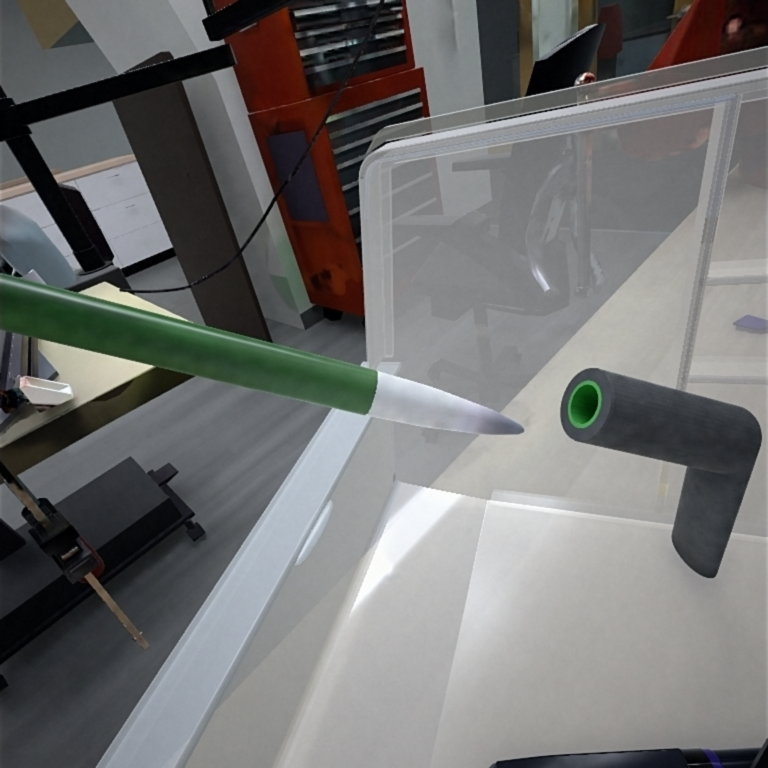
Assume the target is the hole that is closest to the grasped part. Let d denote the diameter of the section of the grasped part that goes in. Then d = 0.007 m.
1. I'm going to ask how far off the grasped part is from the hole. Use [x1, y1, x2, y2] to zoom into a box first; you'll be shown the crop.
[390, 260, 710, 580]
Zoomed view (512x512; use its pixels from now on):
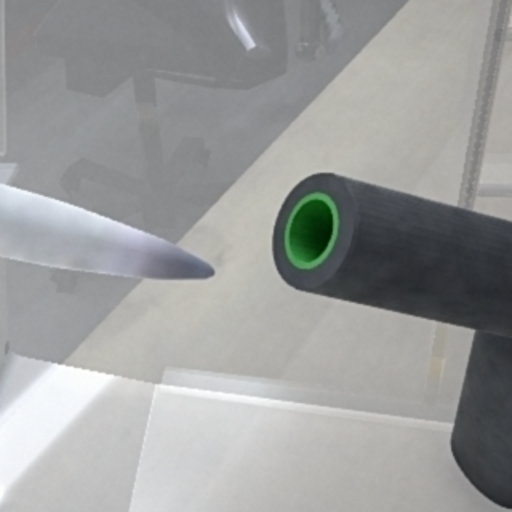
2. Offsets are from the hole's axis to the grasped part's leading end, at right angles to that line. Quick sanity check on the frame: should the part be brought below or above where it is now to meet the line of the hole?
Above
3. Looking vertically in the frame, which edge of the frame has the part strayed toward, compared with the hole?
The bottom edge
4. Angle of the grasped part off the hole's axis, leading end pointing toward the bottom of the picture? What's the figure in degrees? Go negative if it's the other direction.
+1
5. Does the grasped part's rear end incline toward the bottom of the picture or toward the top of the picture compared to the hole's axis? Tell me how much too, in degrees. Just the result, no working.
up, 1°
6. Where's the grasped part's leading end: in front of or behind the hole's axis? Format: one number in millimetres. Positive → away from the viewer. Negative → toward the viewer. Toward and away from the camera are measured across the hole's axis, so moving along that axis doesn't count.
-6
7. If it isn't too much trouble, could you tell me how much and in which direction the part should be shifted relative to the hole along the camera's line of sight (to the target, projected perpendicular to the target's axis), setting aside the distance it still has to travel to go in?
6 mm away from the camera
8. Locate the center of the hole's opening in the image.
[310, 230]
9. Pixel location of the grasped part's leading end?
[213, 273]
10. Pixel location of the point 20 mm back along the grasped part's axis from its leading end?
[64, 236]
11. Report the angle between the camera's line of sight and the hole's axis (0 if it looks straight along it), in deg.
53°
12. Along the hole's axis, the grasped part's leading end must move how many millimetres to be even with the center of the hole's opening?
17 mm
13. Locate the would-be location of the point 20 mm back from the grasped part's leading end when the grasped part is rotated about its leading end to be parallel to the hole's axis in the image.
[64, 239]
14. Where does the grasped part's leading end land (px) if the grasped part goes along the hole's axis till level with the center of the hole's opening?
[326, 298]
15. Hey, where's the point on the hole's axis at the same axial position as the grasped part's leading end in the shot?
[203, 204]
